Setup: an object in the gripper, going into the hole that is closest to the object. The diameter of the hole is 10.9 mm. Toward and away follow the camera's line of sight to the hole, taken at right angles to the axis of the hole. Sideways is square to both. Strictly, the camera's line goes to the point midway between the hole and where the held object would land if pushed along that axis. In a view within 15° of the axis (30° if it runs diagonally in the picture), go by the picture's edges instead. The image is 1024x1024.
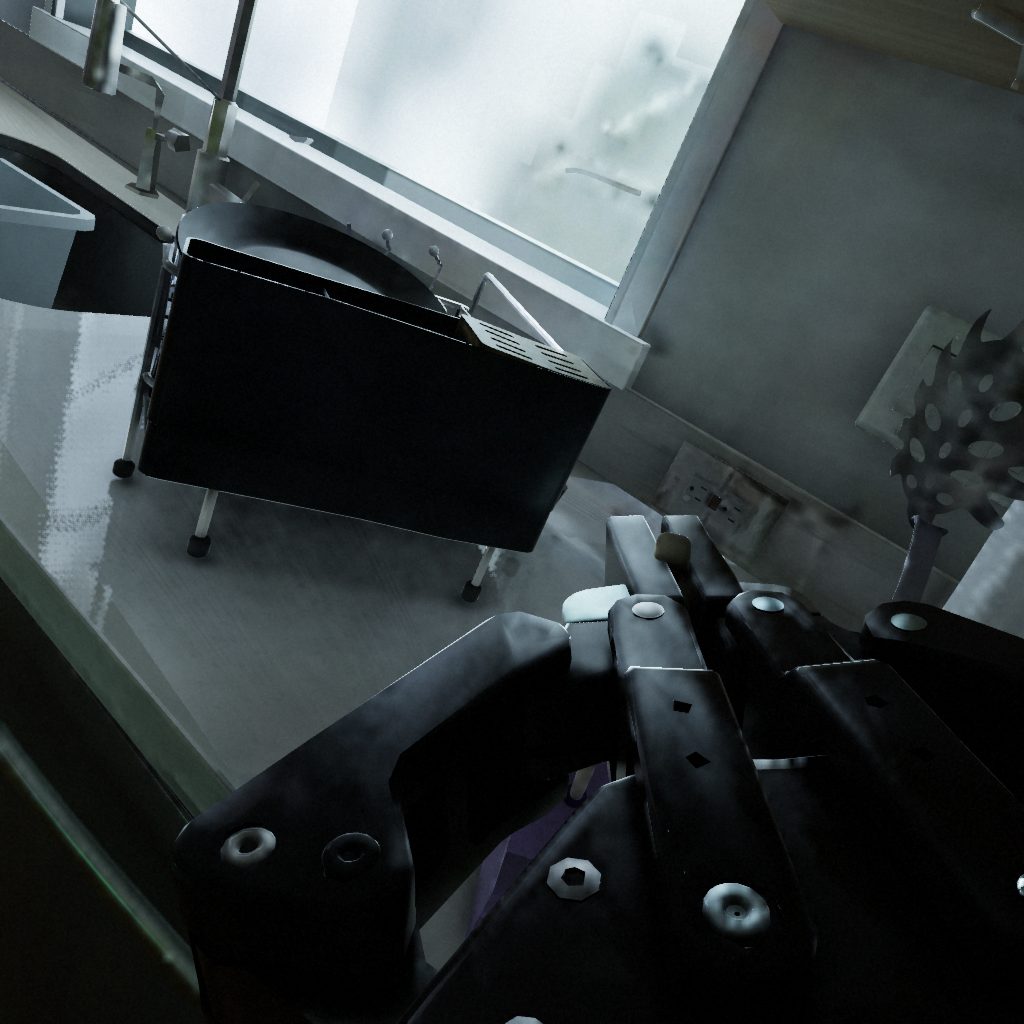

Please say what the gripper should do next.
Tilt the object's tail end 20.8° to the far side, pivoting on its leading end. Shift the object 2 mm to the far side. Then guide it straight in.
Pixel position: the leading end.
[576, 793]
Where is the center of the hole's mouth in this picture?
[574, 796]
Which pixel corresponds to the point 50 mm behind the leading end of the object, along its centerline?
[587, 766]
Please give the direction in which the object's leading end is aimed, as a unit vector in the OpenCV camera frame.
[-0.01, 0.50, 0.87]
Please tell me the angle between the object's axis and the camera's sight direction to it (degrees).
11.7°
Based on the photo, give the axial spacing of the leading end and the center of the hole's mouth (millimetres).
5 mm
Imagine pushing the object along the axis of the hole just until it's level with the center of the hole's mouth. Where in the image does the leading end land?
[573, 800]
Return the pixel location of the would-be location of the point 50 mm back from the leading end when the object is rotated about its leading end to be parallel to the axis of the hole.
[604, 724]
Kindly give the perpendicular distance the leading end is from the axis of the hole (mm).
2 mm
